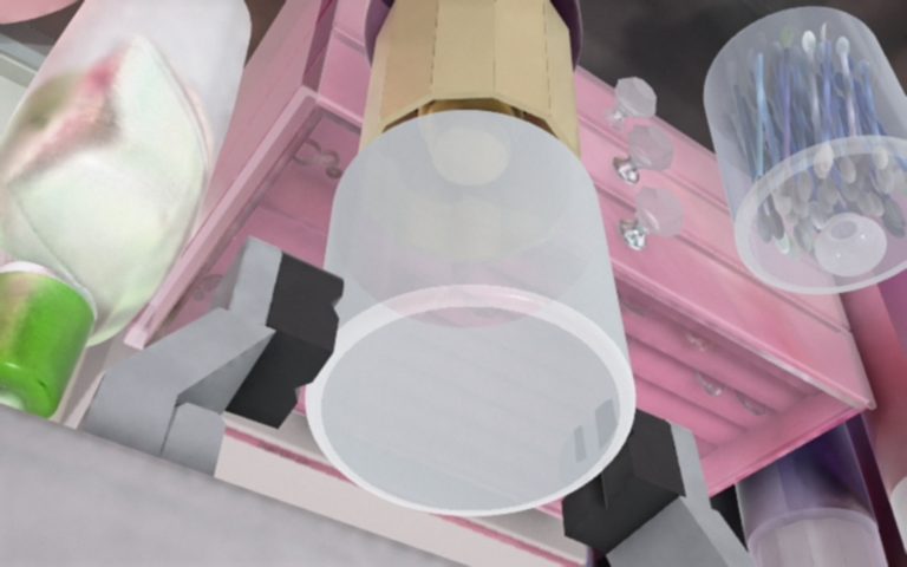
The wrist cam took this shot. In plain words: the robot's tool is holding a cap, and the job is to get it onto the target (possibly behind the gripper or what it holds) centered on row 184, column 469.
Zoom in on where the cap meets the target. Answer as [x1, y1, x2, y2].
[190, 0, 750, 560]
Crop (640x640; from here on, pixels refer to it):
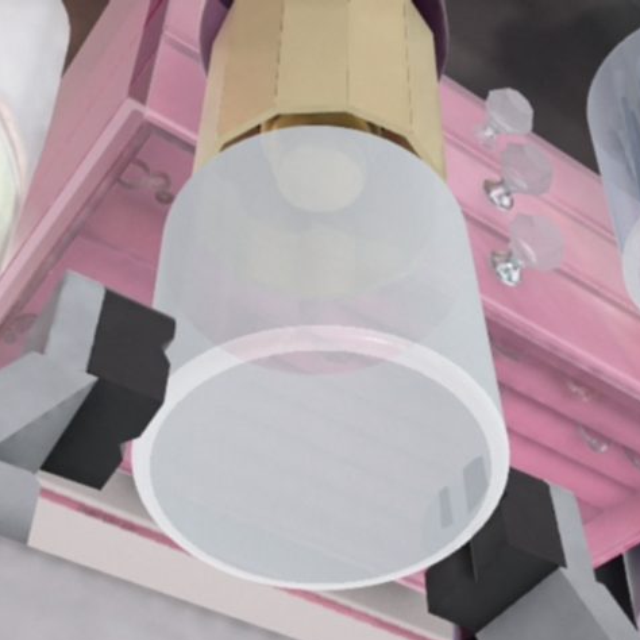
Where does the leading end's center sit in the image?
(315, 260)
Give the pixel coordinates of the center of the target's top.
(319, 210)
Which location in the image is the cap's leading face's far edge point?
(311, 373)
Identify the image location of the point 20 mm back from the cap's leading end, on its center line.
(315, 342)
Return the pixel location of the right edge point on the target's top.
(450, 214)
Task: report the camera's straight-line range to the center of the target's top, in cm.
18.2 cm
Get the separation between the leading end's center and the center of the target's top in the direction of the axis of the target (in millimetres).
11.7 mm
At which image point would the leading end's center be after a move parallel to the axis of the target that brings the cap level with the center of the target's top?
(316, 212)
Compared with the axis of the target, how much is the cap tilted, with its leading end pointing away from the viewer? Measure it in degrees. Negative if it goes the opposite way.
7
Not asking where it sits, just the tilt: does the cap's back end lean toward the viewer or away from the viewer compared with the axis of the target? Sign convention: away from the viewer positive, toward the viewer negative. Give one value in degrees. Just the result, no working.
-7
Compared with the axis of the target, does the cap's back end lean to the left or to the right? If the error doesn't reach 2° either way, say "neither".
neither
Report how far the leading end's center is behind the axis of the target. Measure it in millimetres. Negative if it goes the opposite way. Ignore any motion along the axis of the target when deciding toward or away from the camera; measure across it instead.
0.4
